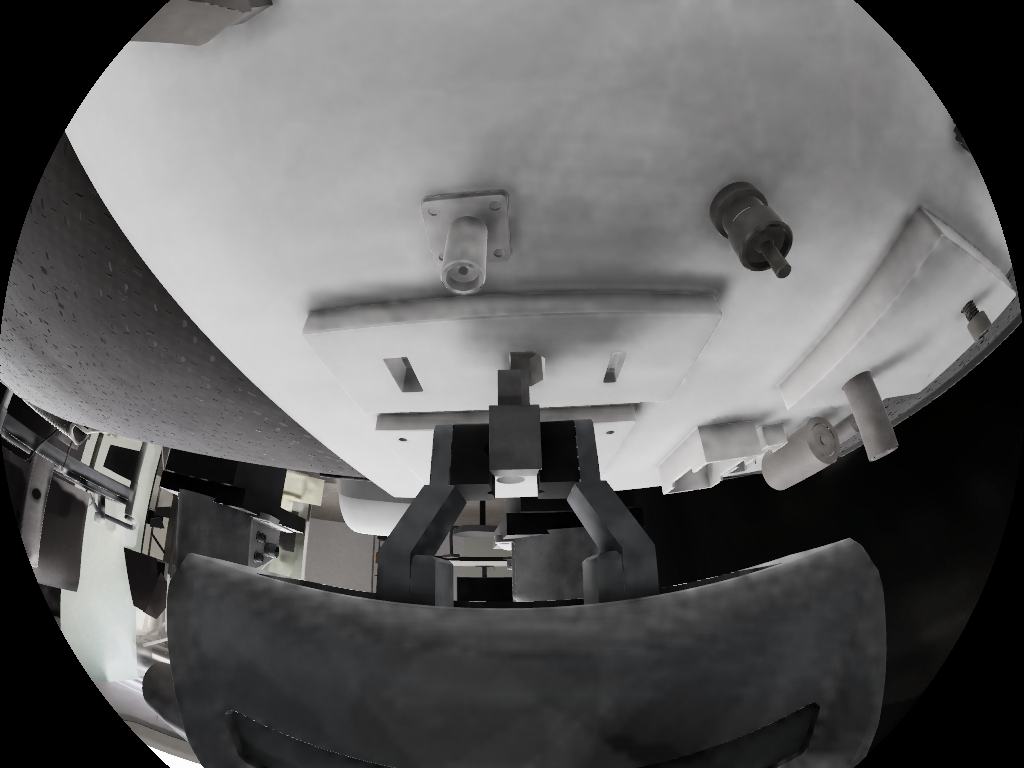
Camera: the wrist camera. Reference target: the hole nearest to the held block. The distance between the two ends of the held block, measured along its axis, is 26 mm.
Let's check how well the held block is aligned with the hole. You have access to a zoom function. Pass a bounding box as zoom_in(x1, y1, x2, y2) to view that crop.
zoom_in(390, 310, 610, 530)
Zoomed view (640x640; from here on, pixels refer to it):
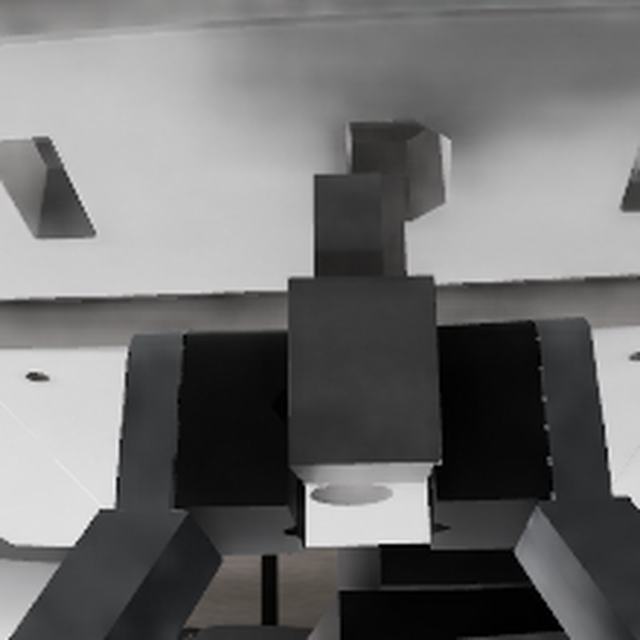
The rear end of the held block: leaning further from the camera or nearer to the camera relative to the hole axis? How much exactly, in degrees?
12 degrees further
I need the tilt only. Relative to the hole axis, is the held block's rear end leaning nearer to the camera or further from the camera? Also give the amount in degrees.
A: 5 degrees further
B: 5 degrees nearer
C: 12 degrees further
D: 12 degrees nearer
C
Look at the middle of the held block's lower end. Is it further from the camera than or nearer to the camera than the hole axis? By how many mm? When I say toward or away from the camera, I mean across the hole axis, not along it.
3.3 mm nearer
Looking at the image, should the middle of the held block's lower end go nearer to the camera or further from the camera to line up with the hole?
further
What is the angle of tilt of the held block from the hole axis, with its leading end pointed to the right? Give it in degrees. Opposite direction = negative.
1
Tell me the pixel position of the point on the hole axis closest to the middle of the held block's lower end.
[400, 220]
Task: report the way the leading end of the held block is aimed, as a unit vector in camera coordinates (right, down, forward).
[-0.02, -0.94, 0.33]
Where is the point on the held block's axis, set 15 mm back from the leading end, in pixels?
[361, 358]
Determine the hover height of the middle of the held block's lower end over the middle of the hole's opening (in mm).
5.2
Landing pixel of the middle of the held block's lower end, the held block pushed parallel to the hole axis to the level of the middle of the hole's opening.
[356, 160]
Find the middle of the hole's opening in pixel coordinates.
[397, 176]
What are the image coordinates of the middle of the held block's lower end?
[358, 205]
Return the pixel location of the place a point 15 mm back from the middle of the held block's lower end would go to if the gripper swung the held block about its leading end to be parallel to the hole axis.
[362, 347]
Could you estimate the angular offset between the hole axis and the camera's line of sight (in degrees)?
57
